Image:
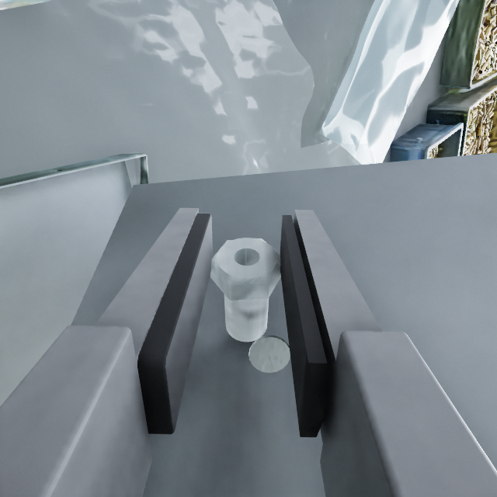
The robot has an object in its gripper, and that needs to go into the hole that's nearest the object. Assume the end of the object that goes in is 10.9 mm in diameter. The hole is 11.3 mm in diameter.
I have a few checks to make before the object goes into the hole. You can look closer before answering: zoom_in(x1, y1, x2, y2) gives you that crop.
zoom_in(190, 200, 360, 370)
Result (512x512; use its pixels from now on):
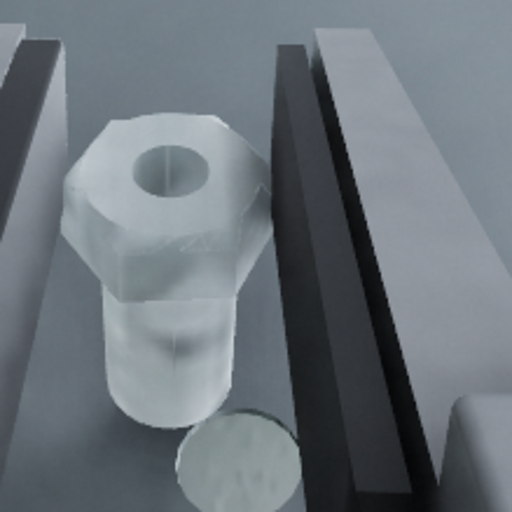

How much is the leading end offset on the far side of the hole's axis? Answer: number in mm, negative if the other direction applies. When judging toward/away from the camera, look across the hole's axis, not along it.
5.1

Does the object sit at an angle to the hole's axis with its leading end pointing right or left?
left

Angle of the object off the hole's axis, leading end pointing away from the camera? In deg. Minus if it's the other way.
-1
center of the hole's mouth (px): (239,462)
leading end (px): (169,380)
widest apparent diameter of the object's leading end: 124 px
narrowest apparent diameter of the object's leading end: 101 px
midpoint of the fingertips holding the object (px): (167,114)
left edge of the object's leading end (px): (107,386)
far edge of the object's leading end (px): (161,331)
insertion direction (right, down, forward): [0.11, 0.73, 0.68]
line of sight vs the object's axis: 37 deg
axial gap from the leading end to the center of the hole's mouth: 7.0 mm
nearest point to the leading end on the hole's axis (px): (233,419)
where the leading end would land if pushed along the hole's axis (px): (177,423)
